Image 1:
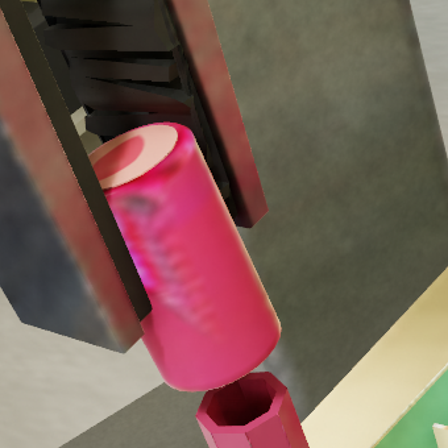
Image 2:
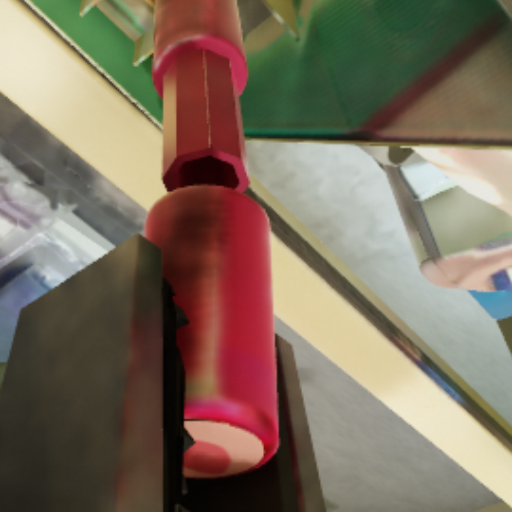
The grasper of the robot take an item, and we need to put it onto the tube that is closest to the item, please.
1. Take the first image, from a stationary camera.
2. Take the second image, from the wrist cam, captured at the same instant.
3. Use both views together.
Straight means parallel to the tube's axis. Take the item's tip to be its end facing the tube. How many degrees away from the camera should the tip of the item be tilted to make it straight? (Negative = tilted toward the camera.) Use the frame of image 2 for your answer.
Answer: 3.7°
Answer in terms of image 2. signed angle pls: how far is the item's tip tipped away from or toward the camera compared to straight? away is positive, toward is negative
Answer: -3.7°
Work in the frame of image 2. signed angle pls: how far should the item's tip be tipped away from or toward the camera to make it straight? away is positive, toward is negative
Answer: +3.7°
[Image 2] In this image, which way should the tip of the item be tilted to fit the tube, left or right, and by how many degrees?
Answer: Left, 4.6 degrees
